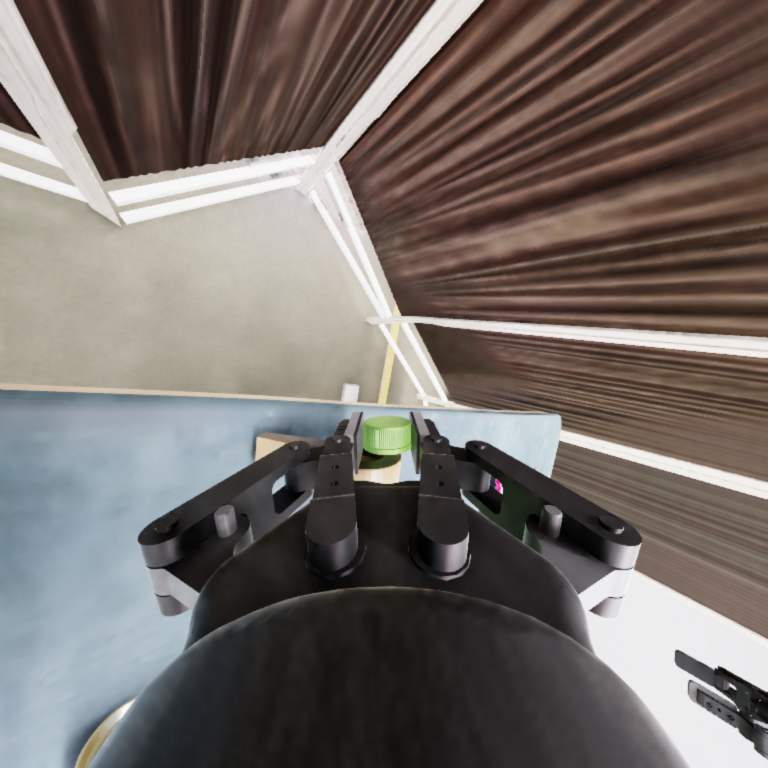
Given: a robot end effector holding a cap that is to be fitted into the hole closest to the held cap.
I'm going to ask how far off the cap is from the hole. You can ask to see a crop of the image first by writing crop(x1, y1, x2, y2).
crop(290, 330, 490, 530)
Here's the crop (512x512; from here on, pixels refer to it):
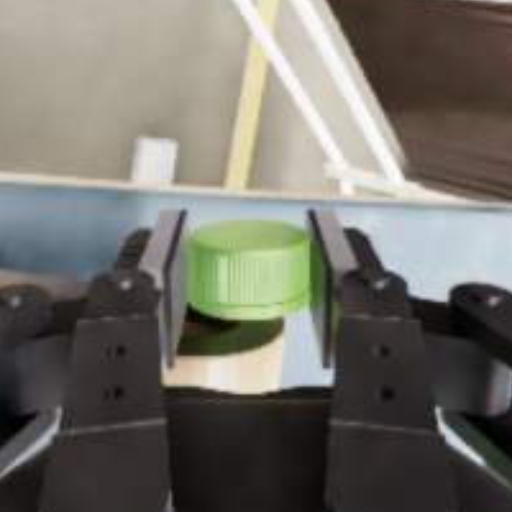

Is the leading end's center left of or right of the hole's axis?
Right

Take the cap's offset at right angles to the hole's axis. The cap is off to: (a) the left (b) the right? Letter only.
b
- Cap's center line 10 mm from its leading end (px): (248, 256)
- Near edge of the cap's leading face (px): (249, 320)

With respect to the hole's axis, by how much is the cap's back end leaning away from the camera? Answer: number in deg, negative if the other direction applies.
0
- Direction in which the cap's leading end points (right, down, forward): [0.01, 0.99, 0.11]
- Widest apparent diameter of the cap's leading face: 124 px
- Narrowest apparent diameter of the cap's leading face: 45 px
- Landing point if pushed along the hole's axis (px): (246, 315)

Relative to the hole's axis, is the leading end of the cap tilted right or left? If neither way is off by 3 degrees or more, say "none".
Right

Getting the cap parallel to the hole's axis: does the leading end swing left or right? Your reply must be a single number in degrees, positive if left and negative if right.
+7
